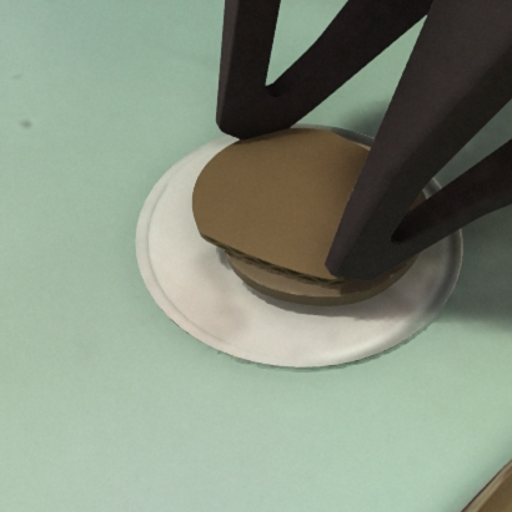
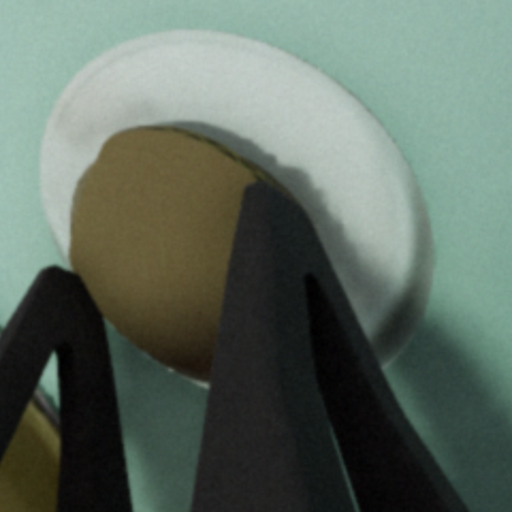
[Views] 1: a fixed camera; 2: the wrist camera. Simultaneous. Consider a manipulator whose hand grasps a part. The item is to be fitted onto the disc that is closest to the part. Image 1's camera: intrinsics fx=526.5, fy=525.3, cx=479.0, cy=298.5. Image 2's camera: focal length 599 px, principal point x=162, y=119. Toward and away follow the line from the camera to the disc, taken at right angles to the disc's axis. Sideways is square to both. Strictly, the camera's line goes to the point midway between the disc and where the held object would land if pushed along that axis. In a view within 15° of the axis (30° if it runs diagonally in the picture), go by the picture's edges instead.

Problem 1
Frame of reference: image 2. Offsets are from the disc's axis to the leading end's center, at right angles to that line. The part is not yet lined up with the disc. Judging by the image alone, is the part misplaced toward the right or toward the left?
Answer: Toward the left
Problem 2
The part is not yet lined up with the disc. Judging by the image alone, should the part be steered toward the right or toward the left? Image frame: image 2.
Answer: Toward the right
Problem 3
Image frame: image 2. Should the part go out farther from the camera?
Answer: Yes
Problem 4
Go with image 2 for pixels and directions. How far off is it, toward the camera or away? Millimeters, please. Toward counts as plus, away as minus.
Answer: +3.4 mm
